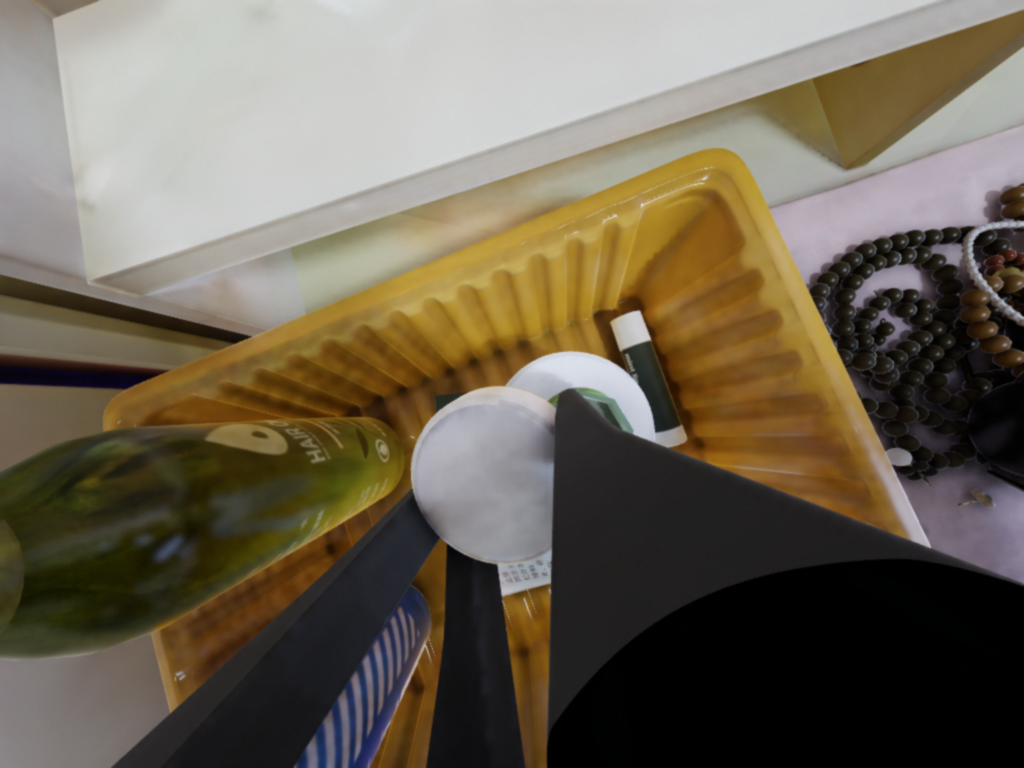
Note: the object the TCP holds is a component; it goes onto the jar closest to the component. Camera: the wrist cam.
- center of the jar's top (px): (586, 436)
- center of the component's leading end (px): (503, 463)
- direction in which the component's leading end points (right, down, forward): [0.22, -0.15, 0.97]

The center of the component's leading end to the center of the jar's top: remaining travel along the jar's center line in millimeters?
Can't tell exactly when looking along the axis: probably 24 to 35 mm. A side view would help.
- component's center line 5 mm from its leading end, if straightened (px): (500, 468)
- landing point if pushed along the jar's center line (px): (514, 447)

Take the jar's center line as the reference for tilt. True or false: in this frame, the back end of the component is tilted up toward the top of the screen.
False

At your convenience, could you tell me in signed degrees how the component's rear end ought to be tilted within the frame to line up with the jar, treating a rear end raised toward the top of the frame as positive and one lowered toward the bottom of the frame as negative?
+13°

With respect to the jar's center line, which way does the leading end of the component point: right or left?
right

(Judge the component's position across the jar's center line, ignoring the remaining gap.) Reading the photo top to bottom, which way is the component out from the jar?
Toward the bottom
